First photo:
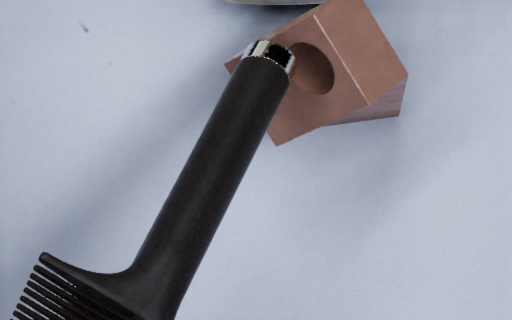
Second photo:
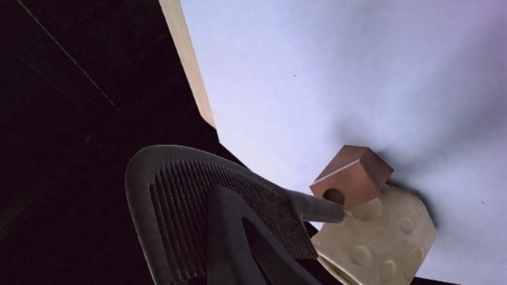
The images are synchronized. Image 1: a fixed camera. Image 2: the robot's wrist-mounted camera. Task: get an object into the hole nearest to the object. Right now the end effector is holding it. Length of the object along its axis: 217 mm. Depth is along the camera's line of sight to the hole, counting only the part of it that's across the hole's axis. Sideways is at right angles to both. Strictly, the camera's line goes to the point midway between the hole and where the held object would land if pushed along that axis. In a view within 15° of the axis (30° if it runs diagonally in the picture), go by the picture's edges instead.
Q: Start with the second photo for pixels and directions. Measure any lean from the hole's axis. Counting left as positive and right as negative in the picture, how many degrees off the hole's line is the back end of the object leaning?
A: 17°

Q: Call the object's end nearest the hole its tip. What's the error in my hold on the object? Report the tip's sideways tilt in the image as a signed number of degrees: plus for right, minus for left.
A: 17°

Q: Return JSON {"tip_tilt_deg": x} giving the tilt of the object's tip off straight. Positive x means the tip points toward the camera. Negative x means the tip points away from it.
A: {"tip_tilt_deg": -12}

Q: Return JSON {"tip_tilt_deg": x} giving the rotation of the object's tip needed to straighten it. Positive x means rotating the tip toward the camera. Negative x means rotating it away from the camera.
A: {"tip_tilt_deg": 12}

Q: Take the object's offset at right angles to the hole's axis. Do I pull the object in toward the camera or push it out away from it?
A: Pull it in toward the camera, 8.7 mm.

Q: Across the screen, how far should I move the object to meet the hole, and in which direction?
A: 7.5 mm to the left

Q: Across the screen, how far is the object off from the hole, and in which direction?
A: 7.5 mm to the right

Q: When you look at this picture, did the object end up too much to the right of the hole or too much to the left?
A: right
